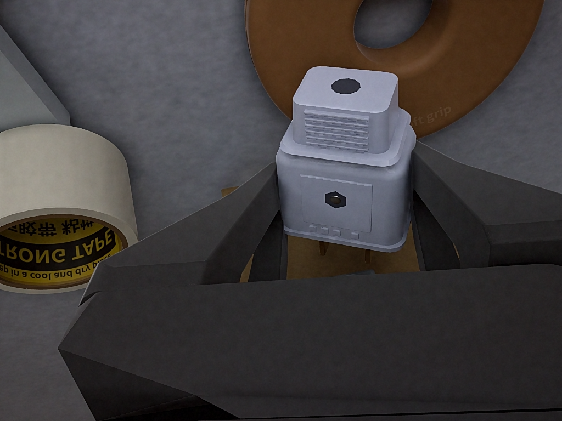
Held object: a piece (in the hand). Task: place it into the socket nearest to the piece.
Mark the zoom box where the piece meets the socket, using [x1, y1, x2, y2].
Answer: [180, 50, 490, 360]
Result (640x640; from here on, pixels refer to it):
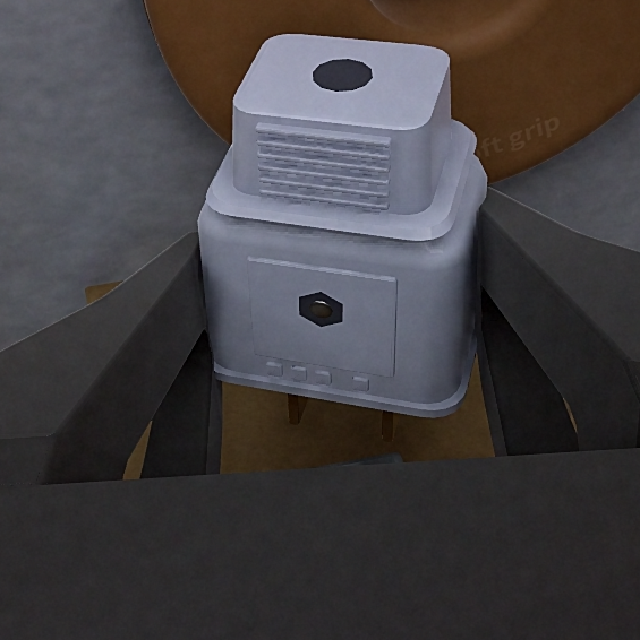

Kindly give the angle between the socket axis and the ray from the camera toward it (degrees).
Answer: 40 degrees

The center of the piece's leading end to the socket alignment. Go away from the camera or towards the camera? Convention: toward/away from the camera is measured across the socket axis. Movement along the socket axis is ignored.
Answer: towards

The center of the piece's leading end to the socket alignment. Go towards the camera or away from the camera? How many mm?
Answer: towards, 3.2 mm

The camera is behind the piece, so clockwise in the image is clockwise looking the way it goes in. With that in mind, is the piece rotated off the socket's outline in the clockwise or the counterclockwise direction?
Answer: It's rotated off in the clockwise direction.

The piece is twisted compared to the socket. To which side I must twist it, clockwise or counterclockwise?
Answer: Counterclockwise

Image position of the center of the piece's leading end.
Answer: x=345, y=418

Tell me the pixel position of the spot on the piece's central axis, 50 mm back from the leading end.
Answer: x=342, y=111

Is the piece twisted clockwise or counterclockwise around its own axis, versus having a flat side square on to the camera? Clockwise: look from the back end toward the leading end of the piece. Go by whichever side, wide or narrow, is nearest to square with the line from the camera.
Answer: clockwise

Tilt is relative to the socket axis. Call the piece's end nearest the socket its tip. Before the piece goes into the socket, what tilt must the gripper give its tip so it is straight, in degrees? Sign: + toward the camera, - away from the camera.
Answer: +2°

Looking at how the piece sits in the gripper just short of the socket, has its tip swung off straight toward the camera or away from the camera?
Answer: Its tip has swung 2° away from the camera.

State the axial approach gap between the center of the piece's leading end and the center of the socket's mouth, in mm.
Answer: 11.6 mm

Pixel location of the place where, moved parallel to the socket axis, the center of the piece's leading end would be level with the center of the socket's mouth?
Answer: x=344, y=473

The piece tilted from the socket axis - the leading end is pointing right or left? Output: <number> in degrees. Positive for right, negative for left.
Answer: 1

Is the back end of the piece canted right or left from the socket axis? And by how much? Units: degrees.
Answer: left, 1 degree

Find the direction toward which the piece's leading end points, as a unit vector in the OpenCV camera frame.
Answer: [0.08, 0.72, 0.68]

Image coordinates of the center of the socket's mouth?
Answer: x=342, y=490

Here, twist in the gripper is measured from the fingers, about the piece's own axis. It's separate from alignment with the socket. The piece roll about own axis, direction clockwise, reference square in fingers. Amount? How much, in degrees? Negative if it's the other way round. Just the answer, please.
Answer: 16
